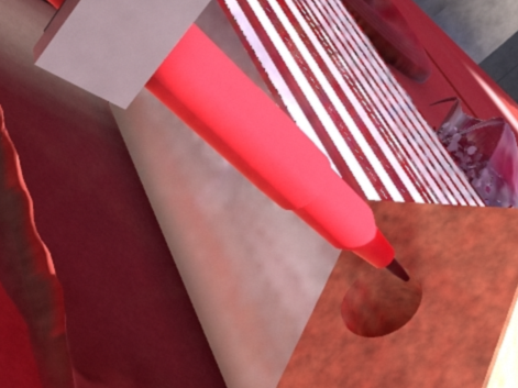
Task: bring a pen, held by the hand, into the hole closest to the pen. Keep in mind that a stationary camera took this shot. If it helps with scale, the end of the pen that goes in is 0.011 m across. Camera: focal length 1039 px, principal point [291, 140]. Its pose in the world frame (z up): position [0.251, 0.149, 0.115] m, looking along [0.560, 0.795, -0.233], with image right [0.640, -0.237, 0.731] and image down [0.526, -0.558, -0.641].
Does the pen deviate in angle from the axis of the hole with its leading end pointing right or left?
Right
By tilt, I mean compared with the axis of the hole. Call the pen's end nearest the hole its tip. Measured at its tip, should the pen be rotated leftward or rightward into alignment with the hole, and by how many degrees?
Leftward, 12°
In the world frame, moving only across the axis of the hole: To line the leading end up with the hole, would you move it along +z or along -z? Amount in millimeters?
-z, 6 mm
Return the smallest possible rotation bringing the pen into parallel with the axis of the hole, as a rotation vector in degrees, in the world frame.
[0, 12, 0]
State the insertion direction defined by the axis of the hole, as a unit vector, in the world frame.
[0.96, 0.00, -0.28]
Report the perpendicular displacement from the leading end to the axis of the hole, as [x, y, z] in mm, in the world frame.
[-1.6, -0.1, -5.7]
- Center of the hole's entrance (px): [381, 300]
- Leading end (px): [408, 280]
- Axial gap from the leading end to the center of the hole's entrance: 1 mm
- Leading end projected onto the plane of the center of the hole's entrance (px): [410, 284]
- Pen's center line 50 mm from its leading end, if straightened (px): [289, 74]
